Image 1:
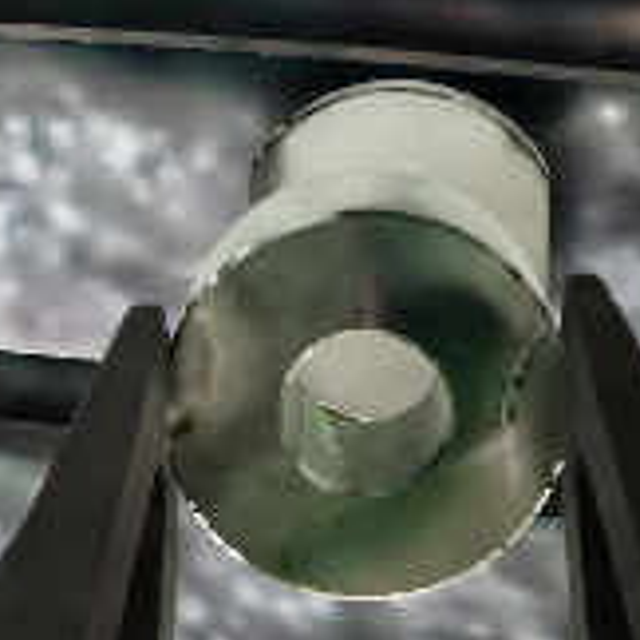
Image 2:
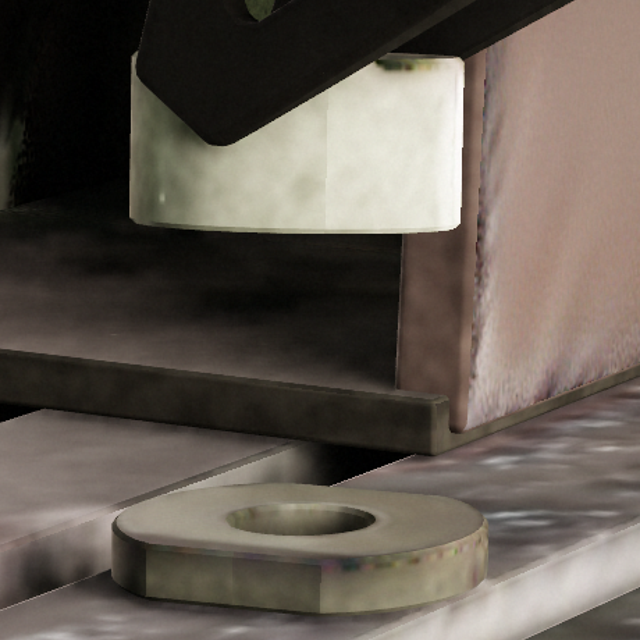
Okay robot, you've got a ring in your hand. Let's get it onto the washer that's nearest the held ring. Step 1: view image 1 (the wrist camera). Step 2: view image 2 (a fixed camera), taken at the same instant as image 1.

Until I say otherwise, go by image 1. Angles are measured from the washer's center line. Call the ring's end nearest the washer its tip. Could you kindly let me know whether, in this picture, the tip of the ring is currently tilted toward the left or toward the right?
The tip is tilted toward the left.

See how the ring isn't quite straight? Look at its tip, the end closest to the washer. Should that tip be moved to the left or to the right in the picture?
Right

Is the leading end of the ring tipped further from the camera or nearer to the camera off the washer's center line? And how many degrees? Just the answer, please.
Further, 3°

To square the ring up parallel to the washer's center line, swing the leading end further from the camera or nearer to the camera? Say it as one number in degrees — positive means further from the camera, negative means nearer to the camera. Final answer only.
-3

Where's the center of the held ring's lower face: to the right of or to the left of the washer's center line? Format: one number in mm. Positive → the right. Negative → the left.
0

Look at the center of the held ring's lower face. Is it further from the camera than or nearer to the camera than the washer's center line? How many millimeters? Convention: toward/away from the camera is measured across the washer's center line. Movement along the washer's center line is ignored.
0 mm

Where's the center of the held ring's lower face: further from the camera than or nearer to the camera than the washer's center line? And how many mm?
0 mm
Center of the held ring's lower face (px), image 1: (366, 350)
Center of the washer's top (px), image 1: (397, 262)
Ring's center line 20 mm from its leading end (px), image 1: (366, 412)
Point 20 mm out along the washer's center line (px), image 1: (383, 308)
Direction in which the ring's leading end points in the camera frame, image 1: [0.02, -0.33, 0.94]
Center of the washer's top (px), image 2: (300, 519)
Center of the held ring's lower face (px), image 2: (295, 224)
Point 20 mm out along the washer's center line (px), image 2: (299, 359)
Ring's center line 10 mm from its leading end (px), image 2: (296, 141)
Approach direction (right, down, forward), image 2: [0.00, 0.98, 0.20]
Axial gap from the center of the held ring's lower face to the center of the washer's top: 37 mm
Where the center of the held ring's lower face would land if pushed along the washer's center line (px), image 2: (296, 519)
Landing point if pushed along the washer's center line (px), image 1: (395, 259)
